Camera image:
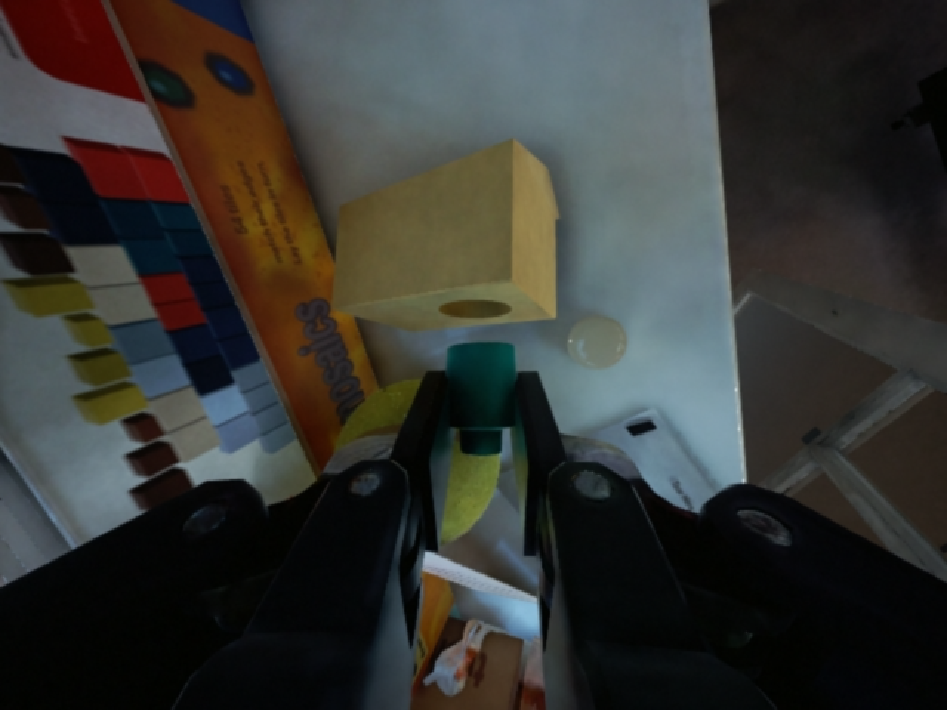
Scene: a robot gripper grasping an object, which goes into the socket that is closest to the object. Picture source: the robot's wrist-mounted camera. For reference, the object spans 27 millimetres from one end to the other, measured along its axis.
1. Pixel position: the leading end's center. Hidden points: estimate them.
(480, 346)
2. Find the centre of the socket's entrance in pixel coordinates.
(474, 309)
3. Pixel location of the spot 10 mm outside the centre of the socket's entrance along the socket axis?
(473, 346)
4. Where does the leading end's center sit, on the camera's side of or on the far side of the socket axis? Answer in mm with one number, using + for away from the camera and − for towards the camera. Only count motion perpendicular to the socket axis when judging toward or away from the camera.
-1.8
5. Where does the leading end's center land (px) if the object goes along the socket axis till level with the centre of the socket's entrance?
(481, 308)
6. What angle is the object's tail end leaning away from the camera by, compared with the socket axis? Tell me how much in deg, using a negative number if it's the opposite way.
0
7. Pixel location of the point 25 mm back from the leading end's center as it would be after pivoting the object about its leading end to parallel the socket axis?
(478, 443)
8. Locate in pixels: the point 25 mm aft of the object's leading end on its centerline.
(480, 443)
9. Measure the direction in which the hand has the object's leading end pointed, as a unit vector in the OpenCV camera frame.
[0.00, -0.99, 0.12]
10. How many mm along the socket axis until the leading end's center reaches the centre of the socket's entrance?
10.3 mm
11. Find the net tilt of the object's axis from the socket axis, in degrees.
1°
